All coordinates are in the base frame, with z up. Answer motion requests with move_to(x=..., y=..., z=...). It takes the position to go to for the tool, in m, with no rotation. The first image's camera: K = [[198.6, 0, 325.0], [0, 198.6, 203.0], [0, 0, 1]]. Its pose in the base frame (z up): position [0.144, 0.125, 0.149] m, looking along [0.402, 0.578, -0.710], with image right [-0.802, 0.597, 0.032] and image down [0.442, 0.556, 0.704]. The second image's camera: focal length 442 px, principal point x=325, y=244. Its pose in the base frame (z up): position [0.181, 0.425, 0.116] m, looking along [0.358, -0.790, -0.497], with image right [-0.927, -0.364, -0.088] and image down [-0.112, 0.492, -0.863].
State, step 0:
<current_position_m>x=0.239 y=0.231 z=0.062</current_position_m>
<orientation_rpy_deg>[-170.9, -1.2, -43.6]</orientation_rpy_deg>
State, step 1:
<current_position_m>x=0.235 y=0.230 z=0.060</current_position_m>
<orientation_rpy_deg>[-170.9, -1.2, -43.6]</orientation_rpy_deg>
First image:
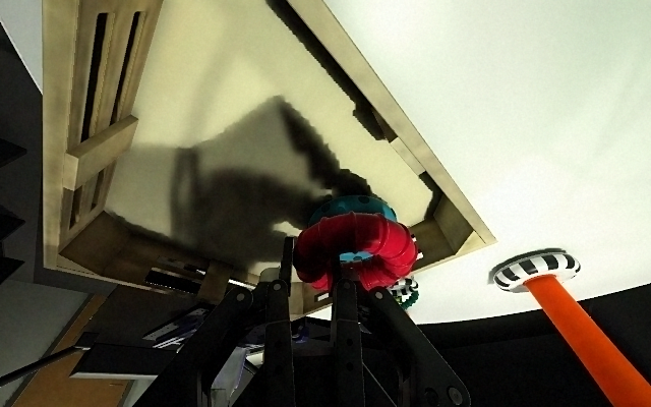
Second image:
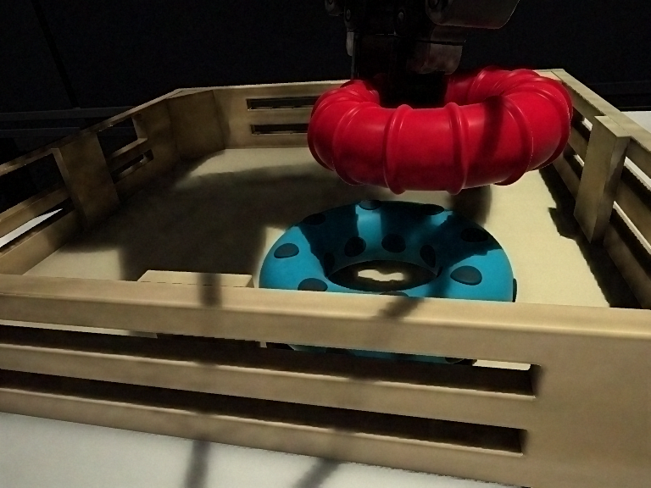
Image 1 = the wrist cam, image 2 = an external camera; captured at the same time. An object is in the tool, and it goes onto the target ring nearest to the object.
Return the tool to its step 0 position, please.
move_to(x=0.239, y=0.231, z=0.062)
